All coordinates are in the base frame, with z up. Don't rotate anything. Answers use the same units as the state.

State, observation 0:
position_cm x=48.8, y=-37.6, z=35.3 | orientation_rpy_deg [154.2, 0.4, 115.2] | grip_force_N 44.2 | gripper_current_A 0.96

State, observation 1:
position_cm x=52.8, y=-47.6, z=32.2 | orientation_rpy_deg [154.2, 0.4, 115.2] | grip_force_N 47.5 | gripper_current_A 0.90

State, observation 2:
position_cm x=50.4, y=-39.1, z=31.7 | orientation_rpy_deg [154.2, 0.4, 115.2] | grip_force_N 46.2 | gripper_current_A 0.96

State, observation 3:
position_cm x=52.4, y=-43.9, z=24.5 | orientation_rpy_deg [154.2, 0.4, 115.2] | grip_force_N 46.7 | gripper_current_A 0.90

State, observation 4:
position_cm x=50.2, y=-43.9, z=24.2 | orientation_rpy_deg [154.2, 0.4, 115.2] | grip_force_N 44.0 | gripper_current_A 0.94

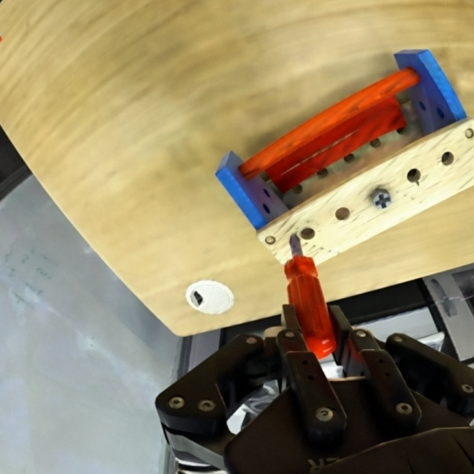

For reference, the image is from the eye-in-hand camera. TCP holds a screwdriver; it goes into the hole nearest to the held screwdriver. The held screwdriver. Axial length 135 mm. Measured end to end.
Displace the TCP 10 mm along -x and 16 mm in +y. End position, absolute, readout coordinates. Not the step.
x=49.2, y=-42.3, z=24.2
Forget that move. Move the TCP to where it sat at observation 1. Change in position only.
x=2.6, y=-3.7, z=8.0
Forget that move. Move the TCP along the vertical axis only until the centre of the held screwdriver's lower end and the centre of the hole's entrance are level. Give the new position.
x=50.2, y=-43.9, z=22.5
